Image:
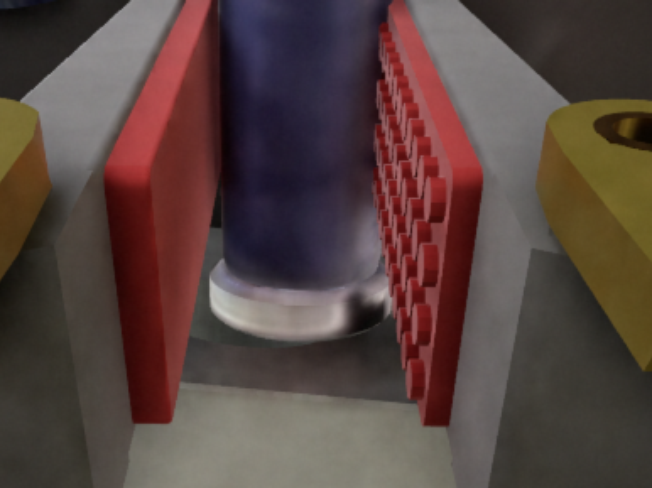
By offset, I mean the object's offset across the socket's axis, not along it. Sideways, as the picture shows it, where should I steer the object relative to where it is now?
Further left
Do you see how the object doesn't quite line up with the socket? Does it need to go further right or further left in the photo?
It needs to go further left.
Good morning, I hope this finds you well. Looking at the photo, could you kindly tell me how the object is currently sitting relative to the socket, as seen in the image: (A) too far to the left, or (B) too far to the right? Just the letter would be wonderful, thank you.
B
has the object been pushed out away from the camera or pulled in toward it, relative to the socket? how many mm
pulled in toward the camera, 11.5 mm
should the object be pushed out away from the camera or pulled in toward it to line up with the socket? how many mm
pushed out away from the camera, 11.5 mm
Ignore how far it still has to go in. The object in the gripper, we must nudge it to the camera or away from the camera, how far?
Away from the camera, 11.5 mm.
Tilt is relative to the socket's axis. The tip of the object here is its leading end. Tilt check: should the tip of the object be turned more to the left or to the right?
left
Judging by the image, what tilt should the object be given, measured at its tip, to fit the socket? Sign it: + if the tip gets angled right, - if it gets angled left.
-7°
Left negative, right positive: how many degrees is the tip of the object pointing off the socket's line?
7°
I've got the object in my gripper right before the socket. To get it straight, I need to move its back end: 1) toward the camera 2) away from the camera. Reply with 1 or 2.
2
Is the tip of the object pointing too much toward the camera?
No
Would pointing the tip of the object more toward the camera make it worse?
No
